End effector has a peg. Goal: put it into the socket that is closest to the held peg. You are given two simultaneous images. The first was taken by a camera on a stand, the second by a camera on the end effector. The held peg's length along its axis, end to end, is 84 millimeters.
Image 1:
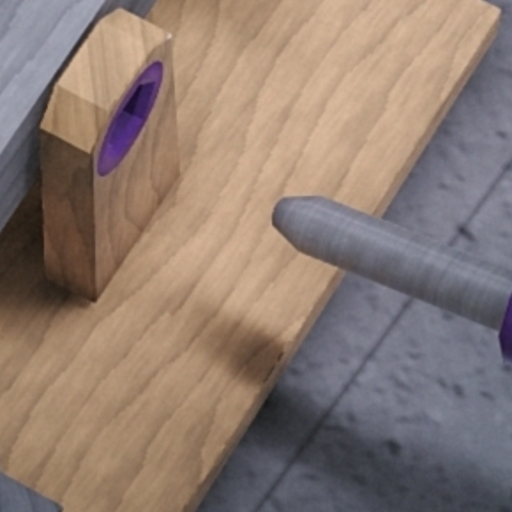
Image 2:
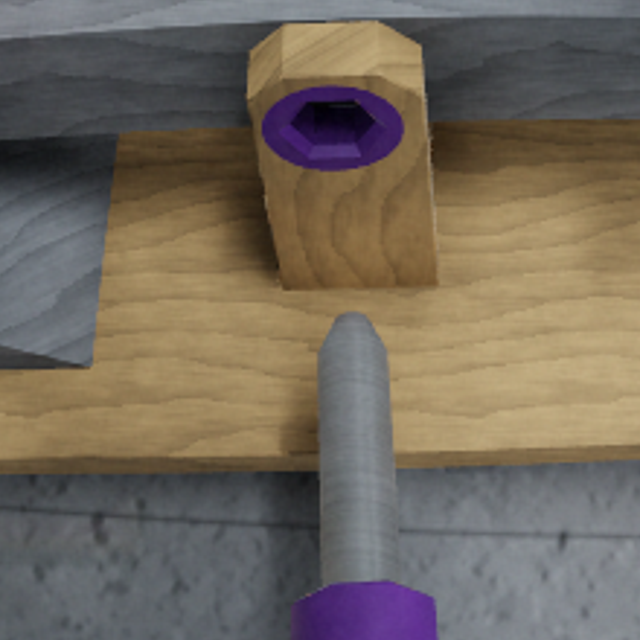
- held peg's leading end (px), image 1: (277, 211)
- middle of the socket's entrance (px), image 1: (128, 117)
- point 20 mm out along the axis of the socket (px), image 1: (260, 187)
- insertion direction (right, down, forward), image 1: [-0.86, -0.45, 0.24]
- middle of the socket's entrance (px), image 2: (333, 128)
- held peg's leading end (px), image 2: (351, 321)
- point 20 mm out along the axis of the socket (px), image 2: (332, 273)
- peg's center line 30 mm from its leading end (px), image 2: (360, 553)
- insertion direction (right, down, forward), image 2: [-0.03, -0.89, 0.45]
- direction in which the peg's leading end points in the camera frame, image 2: [-0.06, -0.79, 0.61]
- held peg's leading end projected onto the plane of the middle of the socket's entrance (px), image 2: (350, 167)
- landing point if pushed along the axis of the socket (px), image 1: (135, 135)
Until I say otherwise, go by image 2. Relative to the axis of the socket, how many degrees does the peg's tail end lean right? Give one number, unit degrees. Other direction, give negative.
1.2
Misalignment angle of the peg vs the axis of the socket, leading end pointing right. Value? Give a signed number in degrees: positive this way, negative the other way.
-1.2
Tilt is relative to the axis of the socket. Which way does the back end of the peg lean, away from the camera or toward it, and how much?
Toward the camera, 11.0 degrees.
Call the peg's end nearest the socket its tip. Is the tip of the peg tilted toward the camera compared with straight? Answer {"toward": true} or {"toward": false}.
{"toward": false}
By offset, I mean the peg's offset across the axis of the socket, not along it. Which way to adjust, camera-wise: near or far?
Near.
